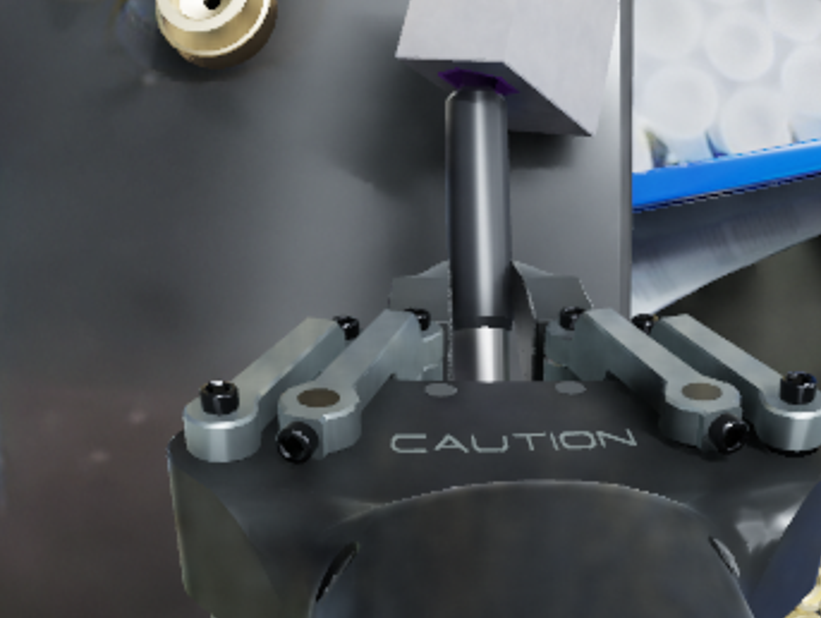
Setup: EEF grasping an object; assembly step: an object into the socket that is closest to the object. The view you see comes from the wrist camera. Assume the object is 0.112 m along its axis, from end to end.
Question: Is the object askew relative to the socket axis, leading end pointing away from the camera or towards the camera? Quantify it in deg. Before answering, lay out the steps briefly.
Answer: If it were straight, the object would be seen about 75° from end-on
It's seen about 66° from end-on
Its rear end leans 75 - 66 = 9° towards the camera, so its leading end points away from the camera
Answer: away, 9°
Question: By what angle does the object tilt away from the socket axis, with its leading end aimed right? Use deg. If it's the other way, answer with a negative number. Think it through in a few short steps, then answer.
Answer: Leading end at (475, 94)
50 mm back along its center line: (479, 271)
If it were straight, that would be at (434, 270)
The difference has a component of 43.3 px right
At about 3.8 px/mm, that's 43.3 / 3.8 = 11.4 mm
Its rear end leans asin(11.4 / 50) = 13° that way, so its leading end points left
Answer: -13
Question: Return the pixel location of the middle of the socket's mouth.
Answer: (477, 83)
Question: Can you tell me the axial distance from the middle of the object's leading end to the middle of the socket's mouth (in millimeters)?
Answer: 2.7 mm
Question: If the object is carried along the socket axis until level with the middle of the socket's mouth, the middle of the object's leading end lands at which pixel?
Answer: (477, 85)
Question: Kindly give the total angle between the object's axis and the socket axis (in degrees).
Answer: 16°
